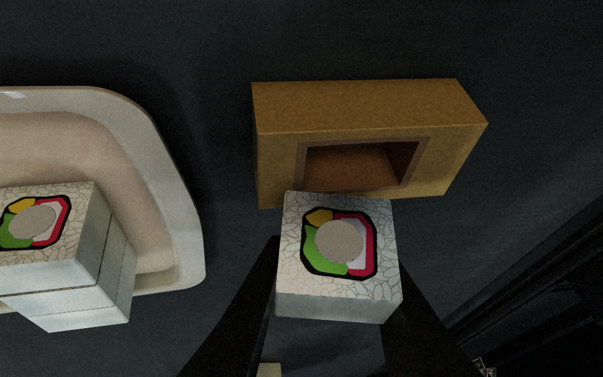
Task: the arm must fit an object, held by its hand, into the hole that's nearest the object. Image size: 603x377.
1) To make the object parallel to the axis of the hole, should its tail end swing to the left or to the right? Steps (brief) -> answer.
Leading end at (333, 211)
30 mm back along its center line: (334, 287)
If it were straight, that would be at (353, 285)
The difference has a component of 18.8 px to the left
At about 3.06 px/mm, that's 18.8 / 3.06 = 6.1 mm
Its tail end leans asin(6.1 / 30) = 12° that way, so its leading end points to the right
So: Right
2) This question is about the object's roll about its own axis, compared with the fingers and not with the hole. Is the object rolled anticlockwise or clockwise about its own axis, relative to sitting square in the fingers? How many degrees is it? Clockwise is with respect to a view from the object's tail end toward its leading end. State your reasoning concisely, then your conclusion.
Across its leading end, its midline runs from (284, 206) to (383, 215)
Square in the fingers, that would run from (284, 206) to (382, 215)
So it's rolled about 0°
So: 0 degrees
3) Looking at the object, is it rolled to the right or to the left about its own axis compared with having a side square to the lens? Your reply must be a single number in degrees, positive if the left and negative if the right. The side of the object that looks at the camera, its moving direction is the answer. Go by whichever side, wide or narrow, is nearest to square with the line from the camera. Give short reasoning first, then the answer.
Across its leading end, its midline runs from (284, 206) to (383, 215)
Square to the camera, that would run from (284, 211) to (384, 211)
So it's rolled about 9° to the right
So: -9
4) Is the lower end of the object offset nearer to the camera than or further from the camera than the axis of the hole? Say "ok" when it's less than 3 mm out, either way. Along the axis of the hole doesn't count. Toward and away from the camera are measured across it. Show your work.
Leading end at (333, 211), hole at (358, 168)
Gap along the axis ≈ 10.3 mm
Pushed straight in, it lands at (328, 190)
Its miss has a component of 12.5 px further from the camera
Scale that way ≈ 1.6 px/mm
Offset = 12.5 / 1.6 = 7.8 mm
So: Further
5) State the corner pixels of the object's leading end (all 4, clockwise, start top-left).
(285, 189), (390, 198), (376, 229), (283, 222)
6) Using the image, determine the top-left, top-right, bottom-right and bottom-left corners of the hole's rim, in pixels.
(307, 146), (420, 140), (399, 186), (301, 193)
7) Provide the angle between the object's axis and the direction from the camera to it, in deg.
56 degrees
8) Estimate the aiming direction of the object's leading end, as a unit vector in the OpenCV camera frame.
[0.05, -0.79, 0.61]
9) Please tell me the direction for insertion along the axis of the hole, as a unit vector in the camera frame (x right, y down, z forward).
[-0.16, -0.77, 0.62]
